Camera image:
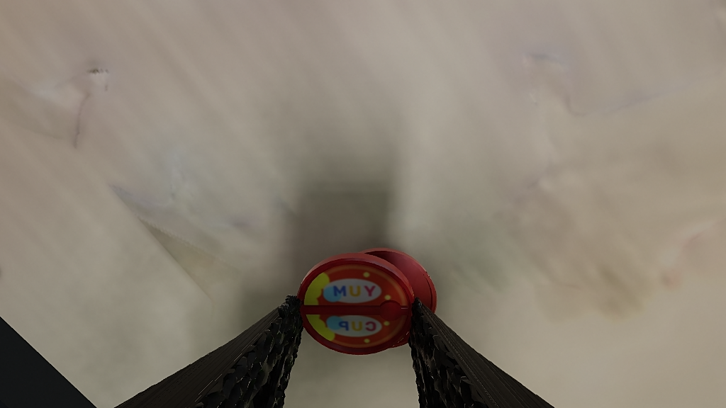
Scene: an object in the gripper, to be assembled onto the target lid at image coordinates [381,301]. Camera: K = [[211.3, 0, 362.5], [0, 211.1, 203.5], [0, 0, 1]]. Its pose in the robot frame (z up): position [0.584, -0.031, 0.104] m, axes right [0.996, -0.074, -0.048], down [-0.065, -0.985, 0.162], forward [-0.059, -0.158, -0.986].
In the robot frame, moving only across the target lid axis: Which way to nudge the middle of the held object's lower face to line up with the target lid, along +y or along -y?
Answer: -y

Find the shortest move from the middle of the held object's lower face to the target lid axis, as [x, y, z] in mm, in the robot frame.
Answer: [11.0, -4.2, 0.0]

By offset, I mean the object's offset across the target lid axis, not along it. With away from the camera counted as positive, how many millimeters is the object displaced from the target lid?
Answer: -3.1 mm

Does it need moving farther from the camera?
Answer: Yes.

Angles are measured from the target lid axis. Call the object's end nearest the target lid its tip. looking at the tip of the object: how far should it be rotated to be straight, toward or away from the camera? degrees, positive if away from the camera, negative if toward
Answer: +8°

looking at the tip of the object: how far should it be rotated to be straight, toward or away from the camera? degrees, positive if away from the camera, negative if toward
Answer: +8°

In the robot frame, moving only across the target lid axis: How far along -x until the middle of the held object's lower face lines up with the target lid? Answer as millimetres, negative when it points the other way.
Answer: -11.0

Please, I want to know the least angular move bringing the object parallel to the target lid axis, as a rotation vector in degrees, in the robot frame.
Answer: [-8, 1, 0]

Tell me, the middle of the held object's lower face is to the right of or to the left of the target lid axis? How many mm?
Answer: 11.4 mm left

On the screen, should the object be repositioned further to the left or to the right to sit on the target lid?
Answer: It should be repositioned further to the right.

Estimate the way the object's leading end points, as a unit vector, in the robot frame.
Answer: [0.01, 0.14, -0.99]
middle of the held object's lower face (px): [356, 303]
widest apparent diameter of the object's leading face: 116 px
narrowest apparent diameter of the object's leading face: 93 px
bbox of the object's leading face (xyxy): [299, 252, 414, 346]
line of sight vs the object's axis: 43°
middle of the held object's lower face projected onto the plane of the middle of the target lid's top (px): [357, 294]
